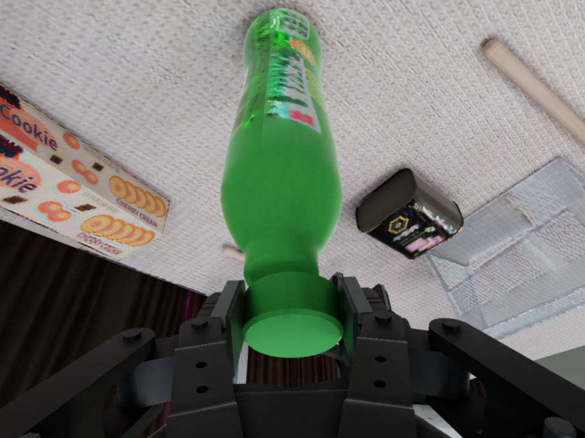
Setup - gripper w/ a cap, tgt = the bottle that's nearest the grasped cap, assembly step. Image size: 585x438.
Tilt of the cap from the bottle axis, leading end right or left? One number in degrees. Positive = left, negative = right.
0

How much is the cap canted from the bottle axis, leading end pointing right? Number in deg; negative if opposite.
0

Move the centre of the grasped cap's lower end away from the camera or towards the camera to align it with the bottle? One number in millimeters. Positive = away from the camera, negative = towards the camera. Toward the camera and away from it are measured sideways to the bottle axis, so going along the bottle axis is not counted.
+1.7

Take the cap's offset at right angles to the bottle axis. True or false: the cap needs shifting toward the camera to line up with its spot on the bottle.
False
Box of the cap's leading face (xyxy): [244, 271, 339, 322]
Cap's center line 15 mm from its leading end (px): (292, 332)
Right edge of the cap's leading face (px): (339, 298)
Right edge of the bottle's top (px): (318, 278)
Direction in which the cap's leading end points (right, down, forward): [-0.02, -0.74, 0.68]
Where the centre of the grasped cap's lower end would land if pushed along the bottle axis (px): (291, 276)
